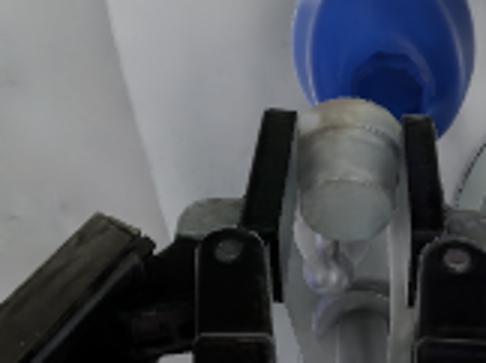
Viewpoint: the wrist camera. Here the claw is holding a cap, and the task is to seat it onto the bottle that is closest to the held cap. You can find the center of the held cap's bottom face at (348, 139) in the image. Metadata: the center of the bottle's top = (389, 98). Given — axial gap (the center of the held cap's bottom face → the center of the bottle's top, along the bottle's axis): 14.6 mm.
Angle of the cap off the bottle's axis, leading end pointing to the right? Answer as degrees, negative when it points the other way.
2
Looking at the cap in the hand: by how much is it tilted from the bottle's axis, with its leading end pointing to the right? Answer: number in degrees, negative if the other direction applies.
2
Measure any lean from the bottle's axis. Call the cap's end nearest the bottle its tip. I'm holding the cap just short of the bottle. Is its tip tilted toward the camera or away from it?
Toward the camera.
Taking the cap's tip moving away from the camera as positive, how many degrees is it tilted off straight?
-17°
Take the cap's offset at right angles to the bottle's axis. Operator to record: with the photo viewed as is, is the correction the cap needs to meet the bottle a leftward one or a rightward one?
Rightward
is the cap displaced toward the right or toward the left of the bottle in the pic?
toward the left
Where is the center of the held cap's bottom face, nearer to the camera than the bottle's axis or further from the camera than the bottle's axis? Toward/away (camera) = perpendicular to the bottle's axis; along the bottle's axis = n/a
Further
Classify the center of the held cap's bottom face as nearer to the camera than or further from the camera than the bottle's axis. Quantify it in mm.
Further, 4.6 mm
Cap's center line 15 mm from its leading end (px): (346, 184)
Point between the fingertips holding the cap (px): (348, 145)
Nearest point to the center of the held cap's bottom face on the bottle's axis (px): (392, 119)
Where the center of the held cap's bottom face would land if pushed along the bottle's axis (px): (349, 117)
